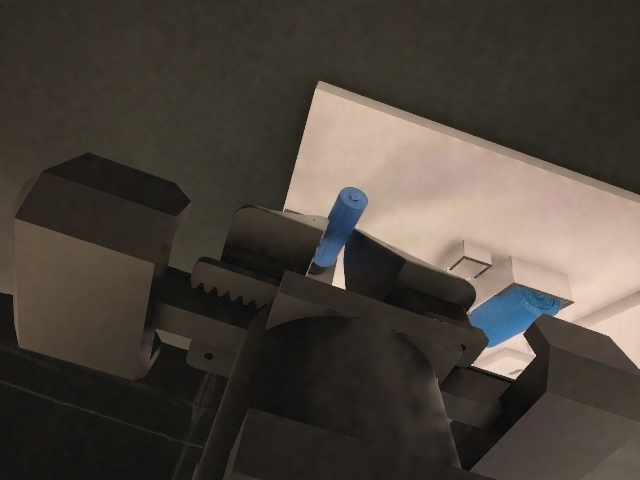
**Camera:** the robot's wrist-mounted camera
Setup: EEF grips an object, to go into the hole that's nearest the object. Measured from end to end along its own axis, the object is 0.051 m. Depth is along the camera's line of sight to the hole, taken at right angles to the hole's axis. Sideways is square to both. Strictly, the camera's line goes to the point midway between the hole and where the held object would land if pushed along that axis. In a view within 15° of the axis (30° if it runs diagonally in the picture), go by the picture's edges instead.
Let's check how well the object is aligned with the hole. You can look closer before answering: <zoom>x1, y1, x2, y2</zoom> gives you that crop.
<zoom>270, 190, 370, 290</zoom>
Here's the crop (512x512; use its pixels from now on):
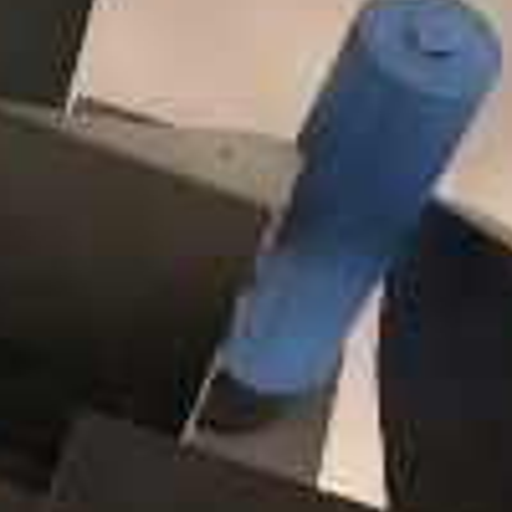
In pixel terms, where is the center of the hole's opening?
(226, 372)
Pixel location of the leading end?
(267, 343)
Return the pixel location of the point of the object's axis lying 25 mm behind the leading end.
(341, 205)
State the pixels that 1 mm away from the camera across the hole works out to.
7.3
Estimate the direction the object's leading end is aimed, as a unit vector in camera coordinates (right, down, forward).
[-0.30, 0.60, 0.74]
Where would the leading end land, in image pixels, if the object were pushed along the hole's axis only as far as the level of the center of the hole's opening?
(249, 380)
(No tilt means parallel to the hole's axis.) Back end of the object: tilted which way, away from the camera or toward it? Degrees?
Away from the camera, 5°
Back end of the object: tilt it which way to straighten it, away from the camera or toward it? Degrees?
Toward the camera, 5°
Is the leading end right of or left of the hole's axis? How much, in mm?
3 mm right
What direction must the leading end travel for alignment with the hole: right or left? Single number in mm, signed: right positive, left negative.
-3
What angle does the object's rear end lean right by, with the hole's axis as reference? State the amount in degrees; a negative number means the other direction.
1
